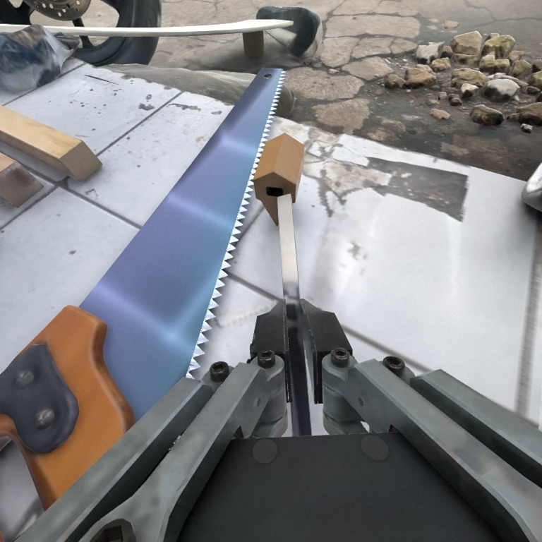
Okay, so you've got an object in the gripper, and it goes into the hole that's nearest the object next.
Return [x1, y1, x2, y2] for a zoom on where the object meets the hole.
[230, 160, 330, 260]
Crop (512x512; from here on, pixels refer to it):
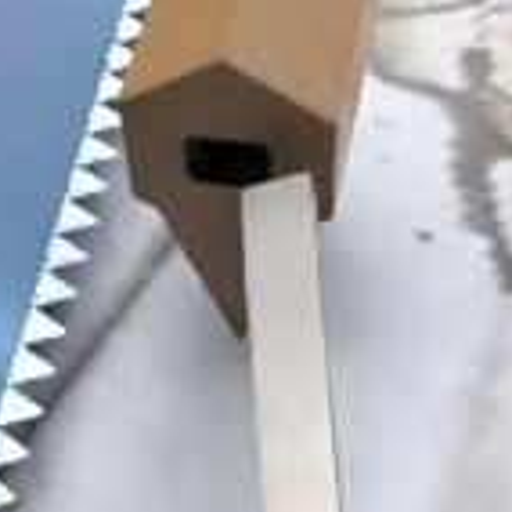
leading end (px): [278, 193]
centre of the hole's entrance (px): [227, 163]
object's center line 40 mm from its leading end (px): [299, 458]
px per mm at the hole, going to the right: 7.3
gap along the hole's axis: 0.005 m
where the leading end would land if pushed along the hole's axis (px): [285, 166]
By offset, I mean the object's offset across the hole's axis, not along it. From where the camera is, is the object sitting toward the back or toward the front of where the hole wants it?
front
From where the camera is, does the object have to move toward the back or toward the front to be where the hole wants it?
back
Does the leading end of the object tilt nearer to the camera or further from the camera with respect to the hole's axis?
nearer
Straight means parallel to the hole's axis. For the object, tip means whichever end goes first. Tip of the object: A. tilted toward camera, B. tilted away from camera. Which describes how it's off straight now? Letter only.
A
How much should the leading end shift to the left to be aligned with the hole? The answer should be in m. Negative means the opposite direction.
+0.008
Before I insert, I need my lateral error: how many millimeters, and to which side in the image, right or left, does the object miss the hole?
8 mm, right
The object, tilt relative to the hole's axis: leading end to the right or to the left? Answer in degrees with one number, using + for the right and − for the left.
-15
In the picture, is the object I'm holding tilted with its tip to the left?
Yes
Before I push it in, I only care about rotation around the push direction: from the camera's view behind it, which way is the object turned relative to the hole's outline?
Counterclockwise
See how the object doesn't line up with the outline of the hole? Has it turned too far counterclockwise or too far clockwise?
counterclockwise
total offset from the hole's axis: 0.008 m
